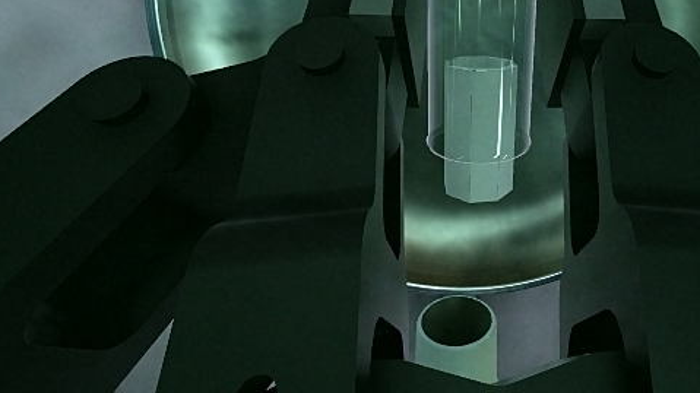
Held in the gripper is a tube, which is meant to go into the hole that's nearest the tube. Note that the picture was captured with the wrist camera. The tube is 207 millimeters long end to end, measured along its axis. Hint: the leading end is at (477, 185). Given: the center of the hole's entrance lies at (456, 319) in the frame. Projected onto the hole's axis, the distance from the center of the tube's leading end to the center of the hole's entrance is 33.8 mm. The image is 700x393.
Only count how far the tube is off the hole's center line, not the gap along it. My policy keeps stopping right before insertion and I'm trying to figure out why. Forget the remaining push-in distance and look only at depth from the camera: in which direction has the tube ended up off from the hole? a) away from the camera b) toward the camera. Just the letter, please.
b
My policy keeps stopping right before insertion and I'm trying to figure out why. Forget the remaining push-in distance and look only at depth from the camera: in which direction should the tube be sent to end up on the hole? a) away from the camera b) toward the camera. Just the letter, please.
a
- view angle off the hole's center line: 51.6 deg
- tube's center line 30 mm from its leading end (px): (481, 43)
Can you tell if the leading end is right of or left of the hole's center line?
right
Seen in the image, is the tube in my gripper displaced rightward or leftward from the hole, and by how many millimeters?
Rightward, 3.9 mm
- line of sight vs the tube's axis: 62.6 deg
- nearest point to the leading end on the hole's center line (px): (459, 179)
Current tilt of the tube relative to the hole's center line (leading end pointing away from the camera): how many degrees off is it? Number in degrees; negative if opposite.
3.9
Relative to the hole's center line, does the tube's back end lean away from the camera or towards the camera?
towards
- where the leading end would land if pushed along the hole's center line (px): (474, 329)
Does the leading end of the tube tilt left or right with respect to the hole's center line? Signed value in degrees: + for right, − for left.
0.2
